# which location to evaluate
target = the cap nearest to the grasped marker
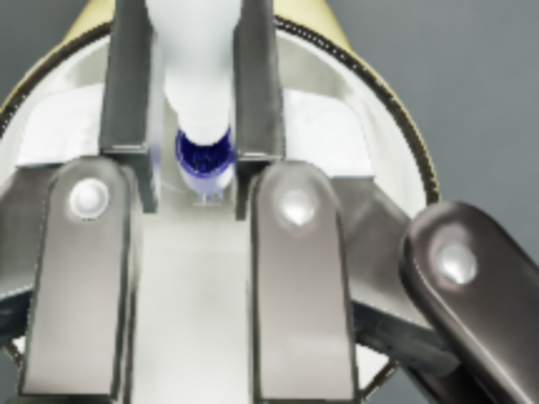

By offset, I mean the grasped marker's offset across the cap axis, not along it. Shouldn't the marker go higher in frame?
No

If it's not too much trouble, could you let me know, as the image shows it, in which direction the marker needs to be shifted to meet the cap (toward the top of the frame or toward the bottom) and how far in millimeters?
Toward the bottom of the frame, 1.9 mm

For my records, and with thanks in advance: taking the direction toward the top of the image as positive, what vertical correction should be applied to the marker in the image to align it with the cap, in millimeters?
-1.9 mm
